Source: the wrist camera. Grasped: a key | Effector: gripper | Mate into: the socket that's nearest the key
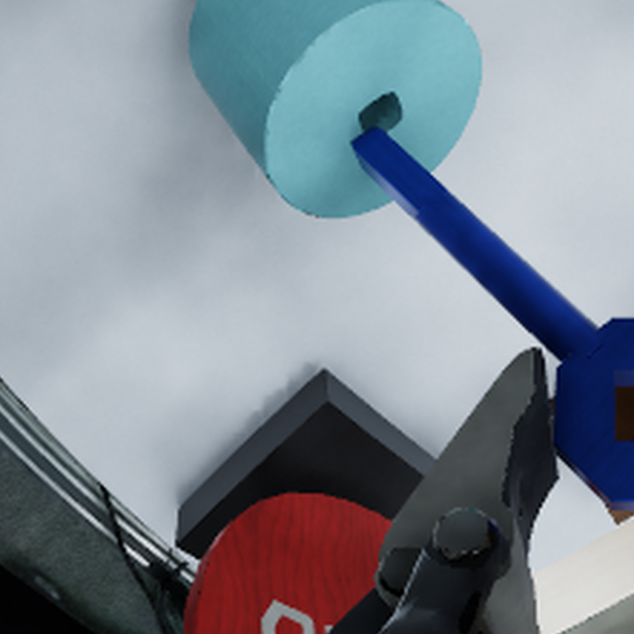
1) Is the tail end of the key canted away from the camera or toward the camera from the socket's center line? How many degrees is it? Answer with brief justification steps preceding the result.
Leading end at (364, 142)
50 mm back along its center line: (497, 268)
If it were straight, that would be at (490, 272)
The difference has a component of 2.0 px away from the camera
At about 2.5 px/mm, that's 2.0 / 2.5 = 0.8 mm
Its tail end leans asin(0.8 / 50) = 1° that way, so its leading end points toward the camera
=> Away, 1 degree

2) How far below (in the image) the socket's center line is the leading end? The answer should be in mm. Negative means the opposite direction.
7.1

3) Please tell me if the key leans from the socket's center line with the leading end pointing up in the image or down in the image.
Down
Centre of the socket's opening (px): (381, 116)
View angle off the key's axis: 46 degrees
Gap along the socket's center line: 2.5 mm
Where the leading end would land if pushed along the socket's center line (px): (359, 136)
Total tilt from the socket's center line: 2 degrees
